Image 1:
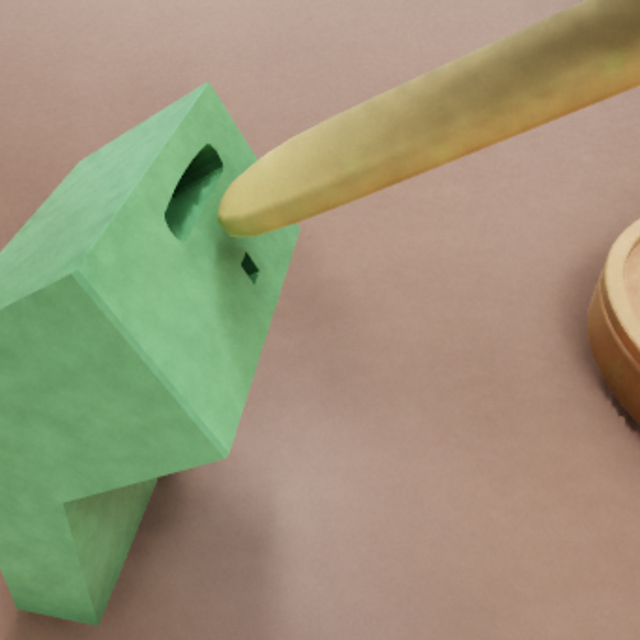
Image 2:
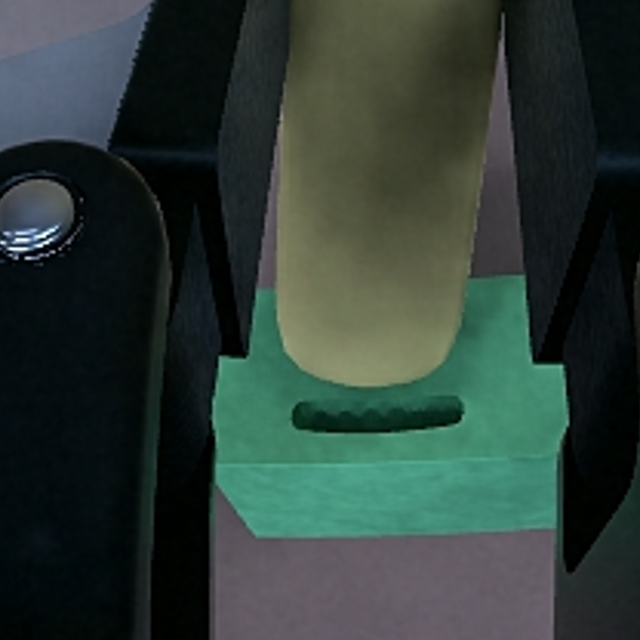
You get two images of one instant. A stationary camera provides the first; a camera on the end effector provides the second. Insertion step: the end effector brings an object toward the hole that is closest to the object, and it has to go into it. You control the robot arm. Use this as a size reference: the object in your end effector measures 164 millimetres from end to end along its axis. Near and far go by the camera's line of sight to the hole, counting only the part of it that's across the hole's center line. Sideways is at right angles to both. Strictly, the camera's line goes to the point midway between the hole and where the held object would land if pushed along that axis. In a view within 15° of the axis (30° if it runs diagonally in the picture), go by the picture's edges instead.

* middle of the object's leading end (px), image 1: (229, 201)
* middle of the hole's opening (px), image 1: (195, 187)
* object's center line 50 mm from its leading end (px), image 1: (581, 47)
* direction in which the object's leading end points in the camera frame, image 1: [-0.73, 0.17, 0.66]
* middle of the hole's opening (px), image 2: (376, 415)
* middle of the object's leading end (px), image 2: (363, 379)
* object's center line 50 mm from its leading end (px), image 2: (384, 155)
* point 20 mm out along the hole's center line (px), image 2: (354, 346)
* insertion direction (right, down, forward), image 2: [0.10, 0.71, 0.70]
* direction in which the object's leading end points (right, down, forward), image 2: [-0.10, 0.70, 0.71]
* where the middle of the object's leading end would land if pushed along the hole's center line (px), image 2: (366, 387)
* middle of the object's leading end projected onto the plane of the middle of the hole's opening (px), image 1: (215, 208)
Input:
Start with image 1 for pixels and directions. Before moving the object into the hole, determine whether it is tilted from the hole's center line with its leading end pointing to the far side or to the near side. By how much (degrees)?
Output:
far side, 11 deg
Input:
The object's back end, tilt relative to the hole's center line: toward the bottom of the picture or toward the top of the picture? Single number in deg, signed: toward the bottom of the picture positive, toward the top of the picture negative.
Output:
2
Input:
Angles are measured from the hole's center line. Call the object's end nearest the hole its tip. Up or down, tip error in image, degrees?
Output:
Up 2°
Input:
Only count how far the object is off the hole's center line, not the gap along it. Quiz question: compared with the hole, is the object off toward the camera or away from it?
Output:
Away from it
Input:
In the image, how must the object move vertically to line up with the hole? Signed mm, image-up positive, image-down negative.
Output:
+4.1 mm
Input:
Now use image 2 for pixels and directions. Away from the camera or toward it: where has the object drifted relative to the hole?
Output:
Away from it
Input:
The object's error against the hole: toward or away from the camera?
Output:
Away
